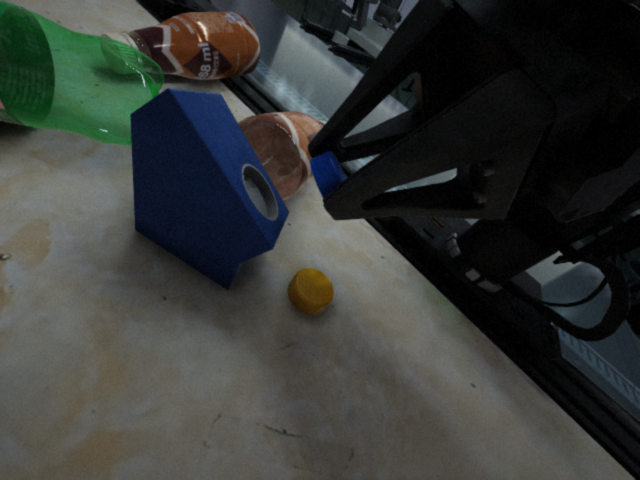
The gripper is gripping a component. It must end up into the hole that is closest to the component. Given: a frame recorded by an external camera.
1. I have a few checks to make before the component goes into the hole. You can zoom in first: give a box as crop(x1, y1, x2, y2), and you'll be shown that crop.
crop(230, 120, 410, 300)
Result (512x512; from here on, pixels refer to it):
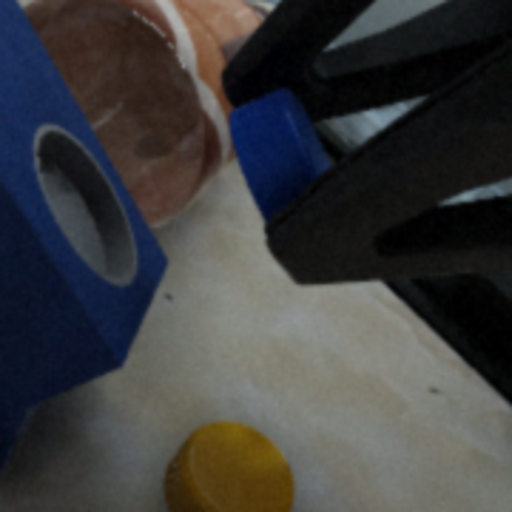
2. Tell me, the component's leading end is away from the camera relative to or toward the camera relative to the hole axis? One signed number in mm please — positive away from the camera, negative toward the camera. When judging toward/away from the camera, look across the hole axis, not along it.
2
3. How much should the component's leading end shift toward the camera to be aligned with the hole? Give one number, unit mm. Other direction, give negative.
2
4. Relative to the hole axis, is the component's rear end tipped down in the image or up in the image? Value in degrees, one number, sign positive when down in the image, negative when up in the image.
1
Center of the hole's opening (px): [89, 205]
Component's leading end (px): [265, 187]
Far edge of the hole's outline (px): [115, 196]
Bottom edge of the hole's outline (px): [127, 277]
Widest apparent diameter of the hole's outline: 166 px
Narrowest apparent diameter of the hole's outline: 60 px
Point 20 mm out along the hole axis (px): [181, 160]
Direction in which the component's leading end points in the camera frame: [-0.90, 0.35, 0.27]
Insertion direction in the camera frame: [-0.89, 0.37, 0.25]
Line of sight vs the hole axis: 68 degrees
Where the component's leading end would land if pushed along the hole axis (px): [119, 256]
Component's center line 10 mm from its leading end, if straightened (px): [315, 163]
